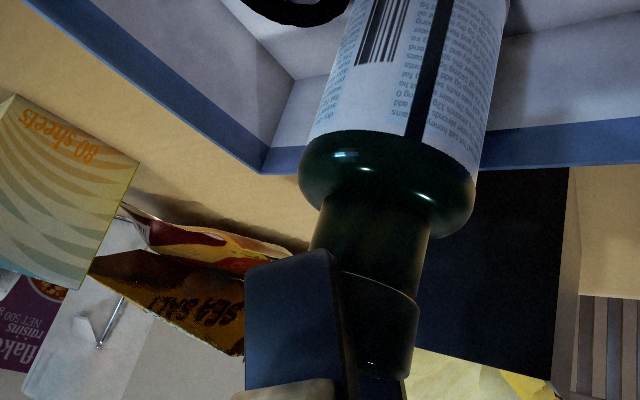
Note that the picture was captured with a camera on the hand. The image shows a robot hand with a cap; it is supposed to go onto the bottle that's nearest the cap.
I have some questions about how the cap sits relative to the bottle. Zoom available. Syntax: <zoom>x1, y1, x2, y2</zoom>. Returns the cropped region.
<zoom>200, 160, 440, 400</zoom>
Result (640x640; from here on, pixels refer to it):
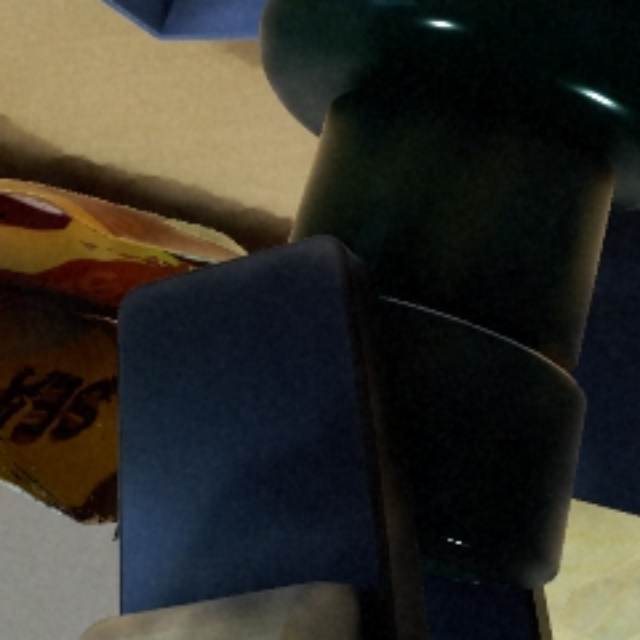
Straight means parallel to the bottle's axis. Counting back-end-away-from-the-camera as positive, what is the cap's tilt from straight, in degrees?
-4 degrees
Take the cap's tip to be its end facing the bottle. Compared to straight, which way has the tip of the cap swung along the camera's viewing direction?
Away from the camera
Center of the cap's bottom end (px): [387, 350]
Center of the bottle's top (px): [422, 327]
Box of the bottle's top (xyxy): [275, 273, 576, 375]
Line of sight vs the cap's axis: 77°
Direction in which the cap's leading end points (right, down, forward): [0.27, -0.88, 0.40]
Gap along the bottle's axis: 3.3 mm
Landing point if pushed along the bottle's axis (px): [396, 319]
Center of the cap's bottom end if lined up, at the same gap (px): [414, 358]
